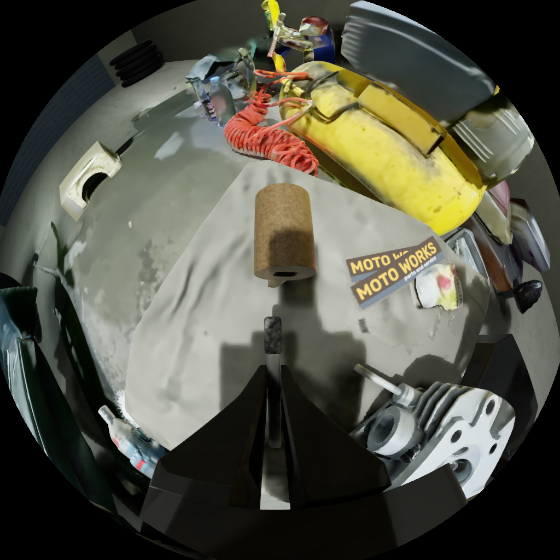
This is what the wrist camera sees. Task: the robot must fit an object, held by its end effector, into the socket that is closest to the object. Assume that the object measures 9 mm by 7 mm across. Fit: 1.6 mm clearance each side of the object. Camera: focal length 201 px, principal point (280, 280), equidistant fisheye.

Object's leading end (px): (272, 316)
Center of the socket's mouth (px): (285, 274)
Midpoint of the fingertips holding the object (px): (273, 372)
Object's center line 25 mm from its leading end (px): (273, 362)
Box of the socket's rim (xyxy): [273, 271, 297, 276]
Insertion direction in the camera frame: [-0.03, -0.98, 0.21]
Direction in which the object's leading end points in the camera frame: [-0.02, -0.98, 0.20]
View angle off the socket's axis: 76.4°

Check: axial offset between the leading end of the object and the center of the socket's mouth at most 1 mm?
No
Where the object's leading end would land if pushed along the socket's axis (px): (271, 276)
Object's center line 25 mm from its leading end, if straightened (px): (273, 363)

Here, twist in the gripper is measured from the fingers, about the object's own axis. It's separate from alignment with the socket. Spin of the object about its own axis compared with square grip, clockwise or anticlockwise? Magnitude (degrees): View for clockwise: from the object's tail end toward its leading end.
Unclear from this view: probably between 11.0° clockwise and 17.0° anticlockwise. A closer look or another angle would help.

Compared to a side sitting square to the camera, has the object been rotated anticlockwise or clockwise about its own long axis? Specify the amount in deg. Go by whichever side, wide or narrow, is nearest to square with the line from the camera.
Hard to tell from this view: probably between 29.0° clockwise and 1.0° clockwise. I'd look again from closer, or from another side.

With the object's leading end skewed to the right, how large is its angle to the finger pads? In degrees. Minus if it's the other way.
-0.2

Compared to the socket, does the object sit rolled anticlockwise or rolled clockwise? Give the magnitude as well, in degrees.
Hard to tell from this view: probably between 17.0° clockwise and 11.0° anticlockwise. A closer look or another angle would help.

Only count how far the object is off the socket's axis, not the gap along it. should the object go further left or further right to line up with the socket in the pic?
further right

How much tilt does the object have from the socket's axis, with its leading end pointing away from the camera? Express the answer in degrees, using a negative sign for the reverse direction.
-0.6

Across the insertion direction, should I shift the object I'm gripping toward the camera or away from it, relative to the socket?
I should shift it toward the camera.

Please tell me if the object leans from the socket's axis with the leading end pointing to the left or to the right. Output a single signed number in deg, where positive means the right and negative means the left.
0.6
